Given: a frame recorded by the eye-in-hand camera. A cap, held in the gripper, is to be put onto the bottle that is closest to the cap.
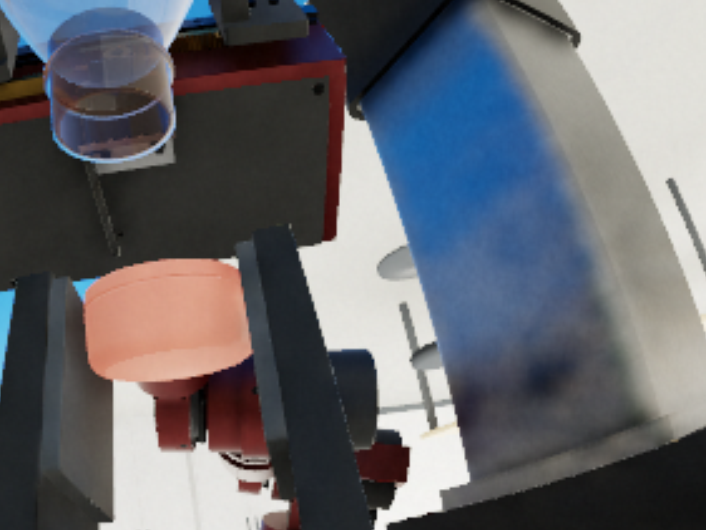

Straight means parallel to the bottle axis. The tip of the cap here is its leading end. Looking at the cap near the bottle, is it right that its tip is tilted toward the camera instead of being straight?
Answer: Yes
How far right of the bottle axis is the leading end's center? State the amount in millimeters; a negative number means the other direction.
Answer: 5.4
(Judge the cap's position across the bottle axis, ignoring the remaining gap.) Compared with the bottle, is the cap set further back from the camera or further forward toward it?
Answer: Further back
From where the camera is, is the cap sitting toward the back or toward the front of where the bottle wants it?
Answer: back
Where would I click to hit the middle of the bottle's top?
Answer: (114, 127)
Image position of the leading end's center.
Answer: (164, 287)
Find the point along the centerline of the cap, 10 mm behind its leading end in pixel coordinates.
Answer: (170, 339)
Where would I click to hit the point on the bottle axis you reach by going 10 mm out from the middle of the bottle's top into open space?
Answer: (119, 168)
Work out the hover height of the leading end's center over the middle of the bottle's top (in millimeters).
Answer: 34.5 mm
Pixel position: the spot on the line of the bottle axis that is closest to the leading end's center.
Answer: (133, 282)
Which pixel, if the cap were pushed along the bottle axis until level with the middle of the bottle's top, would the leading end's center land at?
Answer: (142, 136)
